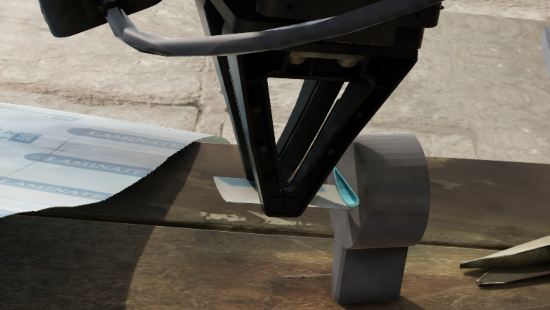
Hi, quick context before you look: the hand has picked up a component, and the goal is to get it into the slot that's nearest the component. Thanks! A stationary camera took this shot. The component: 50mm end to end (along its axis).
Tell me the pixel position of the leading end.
[343, 199]

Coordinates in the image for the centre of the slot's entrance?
[345, 191]

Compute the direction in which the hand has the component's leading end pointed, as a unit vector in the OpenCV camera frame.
[0.94, 0.07, 0.32]

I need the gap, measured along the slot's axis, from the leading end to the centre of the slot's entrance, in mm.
3.2 mm

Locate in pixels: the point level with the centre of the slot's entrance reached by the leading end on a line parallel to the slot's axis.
[351, 199]

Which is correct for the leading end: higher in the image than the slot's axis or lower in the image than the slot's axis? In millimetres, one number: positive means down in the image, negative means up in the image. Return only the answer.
3.0

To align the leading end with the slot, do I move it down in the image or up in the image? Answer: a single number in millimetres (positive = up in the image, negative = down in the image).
3.0

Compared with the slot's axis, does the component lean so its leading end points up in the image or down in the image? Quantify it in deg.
Down, 6°

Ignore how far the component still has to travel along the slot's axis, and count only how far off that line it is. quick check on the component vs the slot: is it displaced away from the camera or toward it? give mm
toward the camera, 7.2 mm

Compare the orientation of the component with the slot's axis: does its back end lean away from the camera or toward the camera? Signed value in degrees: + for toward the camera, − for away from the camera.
3
